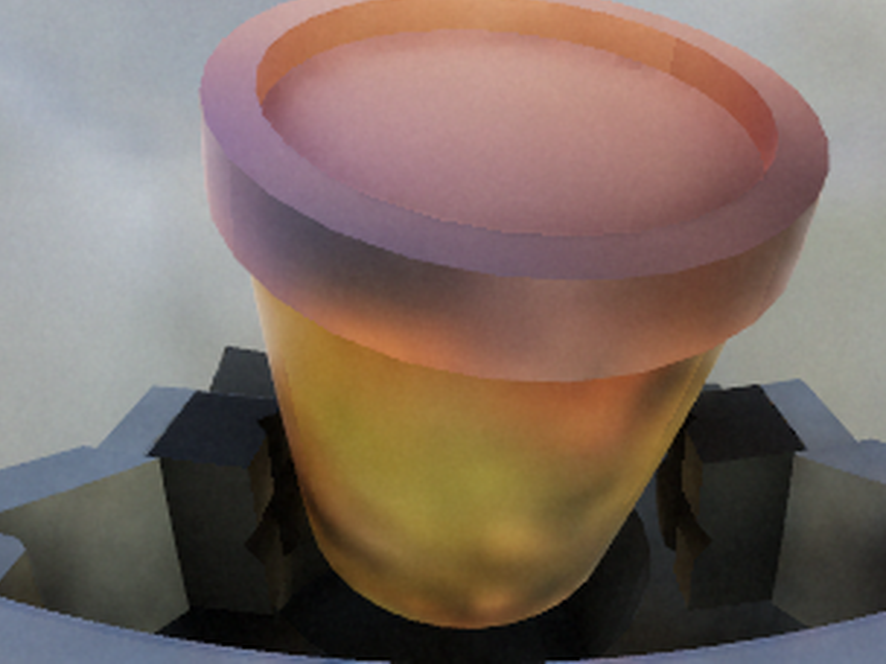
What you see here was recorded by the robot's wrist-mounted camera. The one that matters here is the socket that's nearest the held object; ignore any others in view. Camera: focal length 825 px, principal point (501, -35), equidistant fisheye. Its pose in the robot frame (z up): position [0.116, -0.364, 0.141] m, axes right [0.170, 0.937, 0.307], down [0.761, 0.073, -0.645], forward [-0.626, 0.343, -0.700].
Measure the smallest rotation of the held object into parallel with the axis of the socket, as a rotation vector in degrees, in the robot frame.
[-3, -7, -2]

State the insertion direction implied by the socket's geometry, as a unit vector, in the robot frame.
[0.62, 0.00, -0.79]

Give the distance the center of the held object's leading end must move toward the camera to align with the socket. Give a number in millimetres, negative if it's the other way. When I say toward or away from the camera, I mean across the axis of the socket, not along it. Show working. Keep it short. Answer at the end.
Leading end at (460, 501), socket at (453, 533)
Gap along the axis ≈ 5.5 mm
Pushed straight in, it lands at (455, 530)
Its miss has a component of 2.6 px away from the camera
Scale that way ≈ 5.94 px/mm
Offset = 2.6 / 5.94 = 0.4 mm
Final answer: 0.4

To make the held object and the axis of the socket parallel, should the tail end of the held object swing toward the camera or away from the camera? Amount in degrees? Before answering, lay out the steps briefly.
If it were straight, the held object would be seen about 43° from end-on
It's seen about 36° from end-on
Its tail end leans 43 - 36 = 7° toward the camera, so its leading end points away from the camera
Final answer: Away, 7 deg

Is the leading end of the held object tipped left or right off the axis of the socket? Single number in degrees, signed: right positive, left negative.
1

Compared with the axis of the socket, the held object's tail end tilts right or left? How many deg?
Left, 1 deg

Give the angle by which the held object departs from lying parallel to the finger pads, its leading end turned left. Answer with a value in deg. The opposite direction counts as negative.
7

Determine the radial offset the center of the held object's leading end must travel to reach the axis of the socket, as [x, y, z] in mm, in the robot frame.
[0.3, -0.3, 0.2]

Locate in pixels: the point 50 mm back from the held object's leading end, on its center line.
(513, 131)

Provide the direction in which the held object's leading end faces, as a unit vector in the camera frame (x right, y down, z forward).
[-0.11, 0.95, 0.29]

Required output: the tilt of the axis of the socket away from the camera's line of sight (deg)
41 deg

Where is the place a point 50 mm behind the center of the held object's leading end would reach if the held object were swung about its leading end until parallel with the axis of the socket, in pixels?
(525, 102)
